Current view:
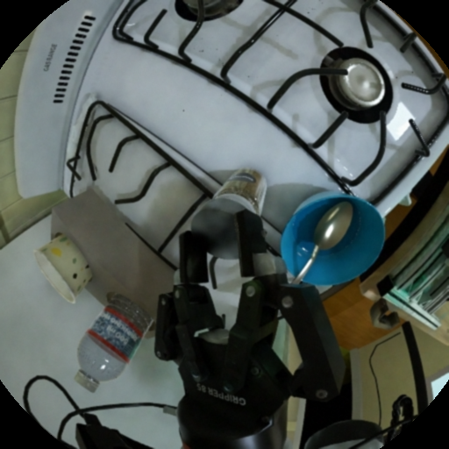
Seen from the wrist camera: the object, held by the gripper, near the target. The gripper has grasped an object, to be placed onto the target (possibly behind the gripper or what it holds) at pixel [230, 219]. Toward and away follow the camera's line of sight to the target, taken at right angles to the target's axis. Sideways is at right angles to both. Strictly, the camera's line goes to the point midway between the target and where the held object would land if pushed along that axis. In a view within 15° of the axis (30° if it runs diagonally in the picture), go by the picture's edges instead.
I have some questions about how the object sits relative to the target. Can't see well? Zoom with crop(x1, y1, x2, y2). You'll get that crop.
crop(190, 160, 290, 260)
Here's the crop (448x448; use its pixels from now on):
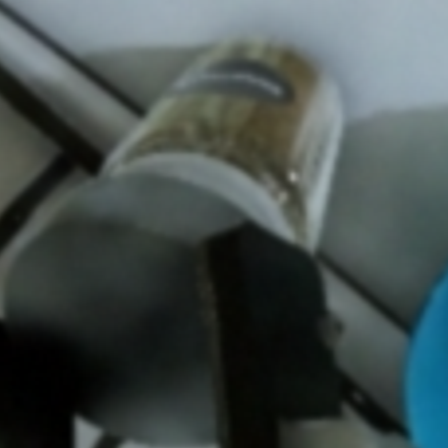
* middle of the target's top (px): [180, 267]
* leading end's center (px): [164, 292]
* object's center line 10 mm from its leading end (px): [143, 332]
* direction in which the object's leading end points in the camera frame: [0.32, -0.60, 0.73]
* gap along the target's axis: 9.1 mm
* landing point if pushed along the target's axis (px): [178, 266]
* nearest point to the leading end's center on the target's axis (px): [166, 293]
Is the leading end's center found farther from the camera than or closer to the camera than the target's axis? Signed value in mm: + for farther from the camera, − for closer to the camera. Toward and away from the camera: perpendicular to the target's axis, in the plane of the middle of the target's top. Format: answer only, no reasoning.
0.0
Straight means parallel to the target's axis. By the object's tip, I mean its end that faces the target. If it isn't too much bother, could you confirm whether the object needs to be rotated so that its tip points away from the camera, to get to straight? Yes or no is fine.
Yes
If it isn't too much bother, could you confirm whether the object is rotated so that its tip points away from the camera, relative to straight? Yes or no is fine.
No
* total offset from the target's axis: 0.4 mm
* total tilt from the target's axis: 9.5 degrees
